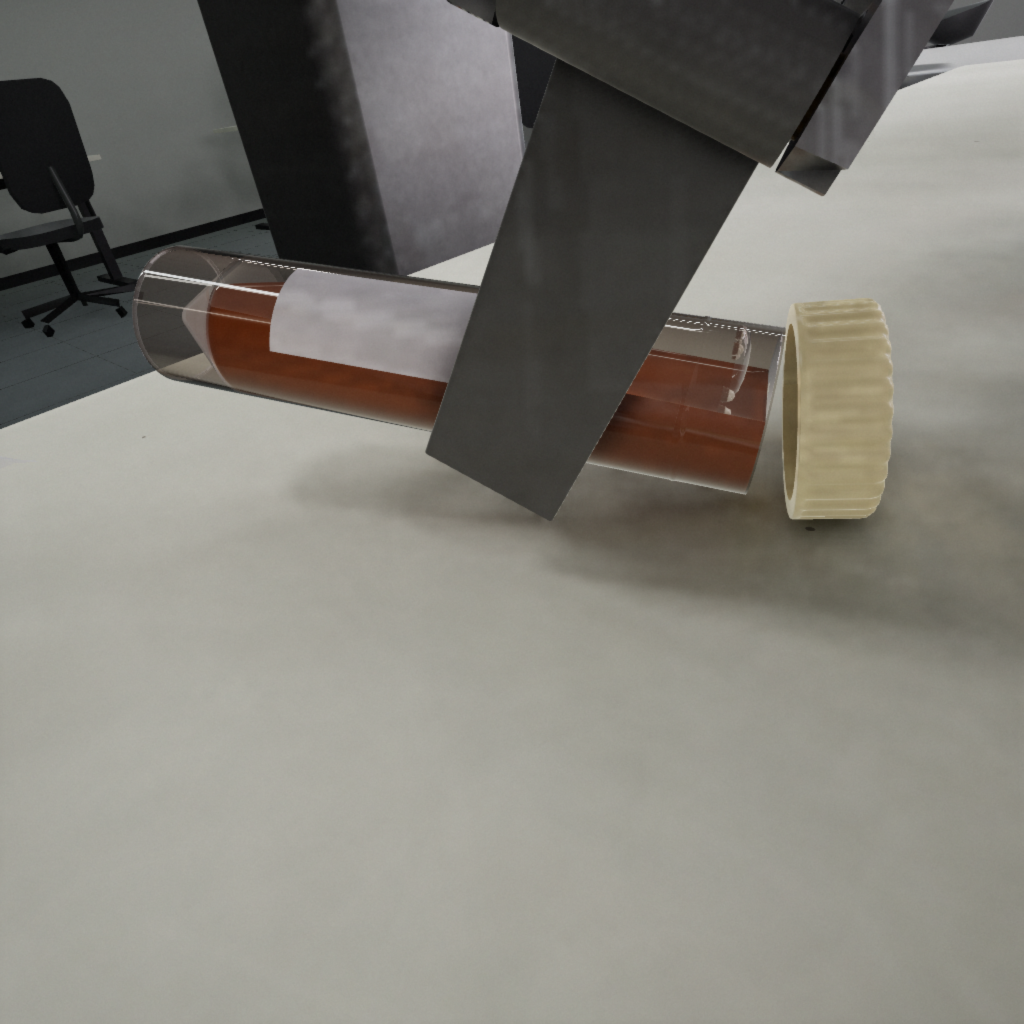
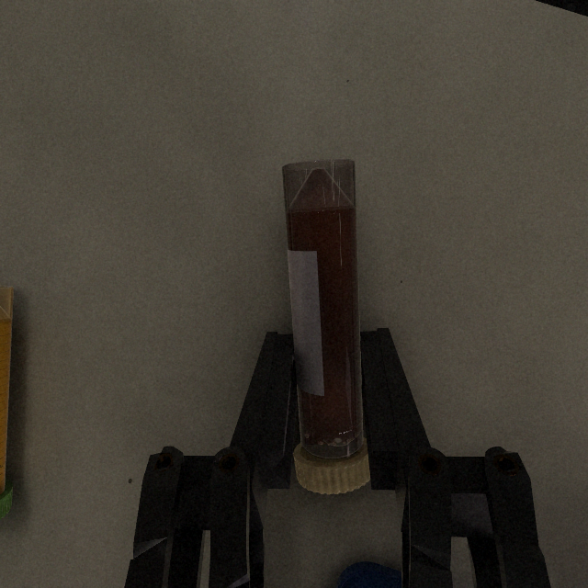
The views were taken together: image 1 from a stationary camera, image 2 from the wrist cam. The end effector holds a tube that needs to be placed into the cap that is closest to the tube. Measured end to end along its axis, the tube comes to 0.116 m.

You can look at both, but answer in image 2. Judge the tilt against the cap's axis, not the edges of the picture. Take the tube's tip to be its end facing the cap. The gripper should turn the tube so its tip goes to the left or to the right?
So the tip goes to the right.

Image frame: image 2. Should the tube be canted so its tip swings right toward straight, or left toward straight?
Right

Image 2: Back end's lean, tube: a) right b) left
a

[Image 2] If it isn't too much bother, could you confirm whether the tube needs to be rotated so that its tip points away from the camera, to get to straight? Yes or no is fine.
No

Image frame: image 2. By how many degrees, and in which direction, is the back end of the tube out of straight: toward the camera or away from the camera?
12.0°, toward the camera
